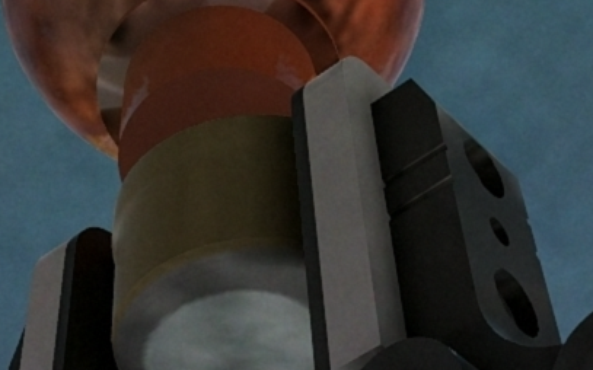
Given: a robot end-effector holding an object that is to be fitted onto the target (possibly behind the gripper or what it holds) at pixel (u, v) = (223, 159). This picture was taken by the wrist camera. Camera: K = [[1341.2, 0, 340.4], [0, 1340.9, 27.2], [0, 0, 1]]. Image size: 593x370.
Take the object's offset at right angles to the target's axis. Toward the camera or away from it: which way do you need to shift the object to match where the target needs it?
Away
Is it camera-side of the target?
Yes.
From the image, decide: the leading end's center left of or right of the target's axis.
right
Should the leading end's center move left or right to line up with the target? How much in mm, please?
left, 3.3 mm
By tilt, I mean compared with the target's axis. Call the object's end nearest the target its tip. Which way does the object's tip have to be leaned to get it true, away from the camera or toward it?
Away
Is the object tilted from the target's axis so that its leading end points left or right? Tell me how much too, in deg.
right, 1.9 degrees
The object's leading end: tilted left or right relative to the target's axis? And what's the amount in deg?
right, 1.9 degrees
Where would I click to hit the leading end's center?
[256, 218]
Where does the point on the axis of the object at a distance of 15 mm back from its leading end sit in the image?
[260, 327]
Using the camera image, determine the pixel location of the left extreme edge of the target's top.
[117, 167]
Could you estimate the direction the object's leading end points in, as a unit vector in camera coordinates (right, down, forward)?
[-0.07, -0.62, 0.78]
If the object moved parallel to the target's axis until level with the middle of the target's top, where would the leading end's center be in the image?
[251, 145]
